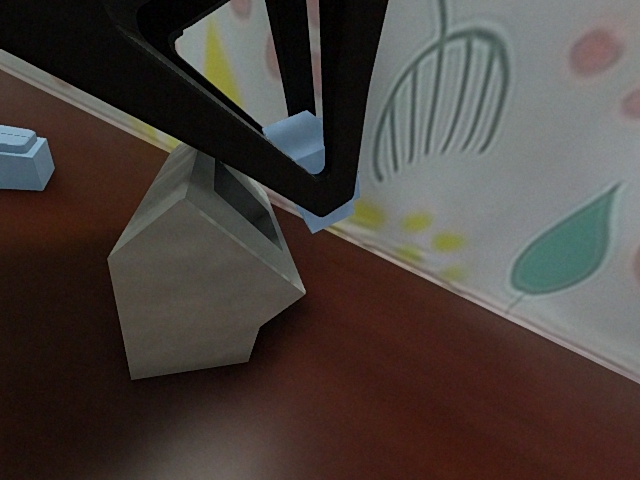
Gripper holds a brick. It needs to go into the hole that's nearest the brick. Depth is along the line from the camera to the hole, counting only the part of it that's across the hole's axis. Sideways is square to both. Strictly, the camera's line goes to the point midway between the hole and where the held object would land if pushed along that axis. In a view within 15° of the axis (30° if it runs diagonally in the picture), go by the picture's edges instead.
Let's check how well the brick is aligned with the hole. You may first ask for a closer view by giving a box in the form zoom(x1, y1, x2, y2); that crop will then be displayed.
zoom(160, 110, 360, 310)
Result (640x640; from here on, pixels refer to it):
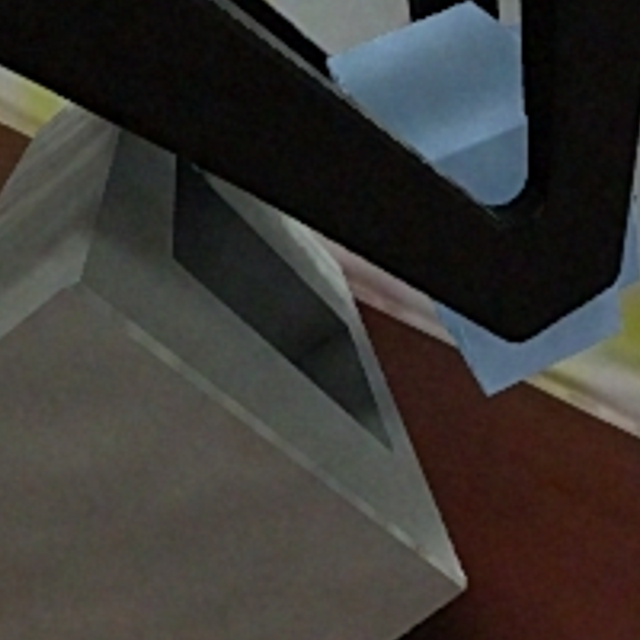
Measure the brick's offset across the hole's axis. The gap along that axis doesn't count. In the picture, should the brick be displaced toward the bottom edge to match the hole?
No
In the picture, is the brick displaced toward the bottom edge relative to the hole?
Yes
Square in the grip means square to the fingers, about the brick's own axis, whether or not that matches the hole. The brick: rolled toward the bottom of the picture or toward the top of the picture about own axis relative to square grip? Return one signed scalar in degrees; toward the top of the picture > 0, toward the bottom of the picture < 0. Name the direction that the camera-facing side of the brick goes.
-6
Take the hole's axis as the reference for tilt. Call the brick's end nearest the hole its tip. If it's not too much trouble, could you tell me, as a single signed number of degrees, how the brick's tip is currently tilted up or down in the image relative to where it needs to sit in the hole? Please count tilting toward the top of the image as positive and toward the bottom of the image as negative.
+13°
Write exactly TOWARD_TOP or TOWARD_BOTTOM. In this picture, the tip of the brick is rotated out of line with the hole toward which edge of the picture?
TOWARD_TOP
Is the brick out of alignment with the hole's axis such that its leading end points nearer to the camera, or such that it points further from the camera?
Nearer
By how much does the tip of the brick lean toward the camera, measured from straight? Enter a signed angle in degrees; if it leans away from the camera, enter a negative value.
7°
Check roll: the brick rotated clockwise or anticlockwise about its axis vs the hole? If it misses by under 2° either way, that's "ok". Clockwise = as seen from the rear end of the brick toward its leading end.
Anticlockwise
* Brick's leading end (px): x=407, y=232
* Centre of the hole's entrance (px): x=284, y=300
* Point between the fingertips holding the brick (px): x=510, y=248
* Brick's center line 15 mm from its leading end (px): x=518, y=182
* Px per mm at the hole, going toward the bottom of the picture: 8.8
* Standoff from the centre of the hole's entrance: 16.7 mm
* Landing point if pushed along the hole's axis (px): x=300, y=315
